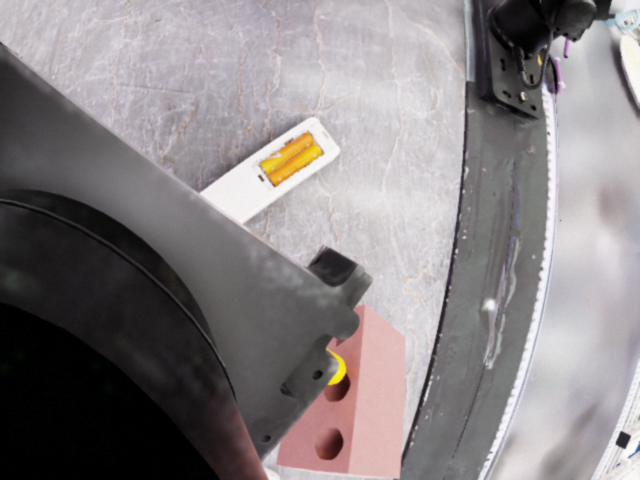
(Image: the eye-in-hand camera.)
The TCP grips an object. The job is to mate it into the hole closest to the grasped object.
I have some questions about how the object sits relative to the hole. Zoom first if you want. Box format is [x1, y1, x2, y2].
[300, 330, 400, 430]
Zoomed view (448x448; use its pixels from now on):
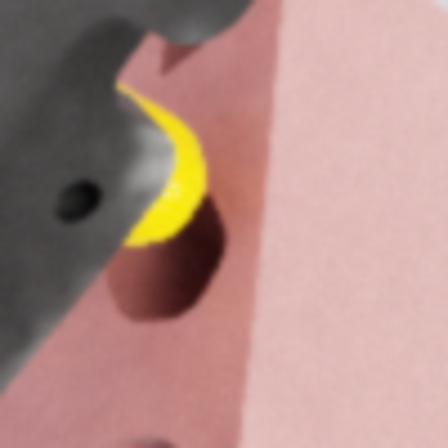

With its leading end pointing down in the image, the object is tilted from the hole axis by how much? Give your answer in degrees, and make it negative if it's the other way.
1

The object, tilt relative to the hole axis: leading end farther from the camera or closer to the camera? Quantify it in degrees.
14 degrees closer

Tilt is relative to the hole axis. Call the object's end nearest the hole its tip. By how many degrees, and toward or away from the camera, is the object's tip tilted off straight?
14 degrees, toward the camera.

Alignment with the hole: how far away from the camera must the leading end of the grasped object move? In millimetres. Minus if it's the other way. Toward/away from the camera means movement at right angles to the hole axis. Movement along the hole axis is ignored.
0.1

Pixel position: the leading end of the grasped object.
(181, 201)

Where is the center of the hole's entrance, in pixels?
(163, 252)

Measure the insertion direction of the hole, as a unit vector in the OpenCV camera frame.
[0.64, 0.59, 0.49]

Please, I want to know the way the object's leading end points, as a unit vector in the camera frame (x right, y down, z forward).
[0.76, 0.59, 0.29]

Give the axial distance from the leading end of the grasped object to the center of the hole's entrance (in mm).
1.6

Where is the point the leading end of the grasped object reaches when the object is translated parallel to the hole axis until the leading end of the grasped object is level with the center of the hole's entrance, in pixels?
(189, 205)
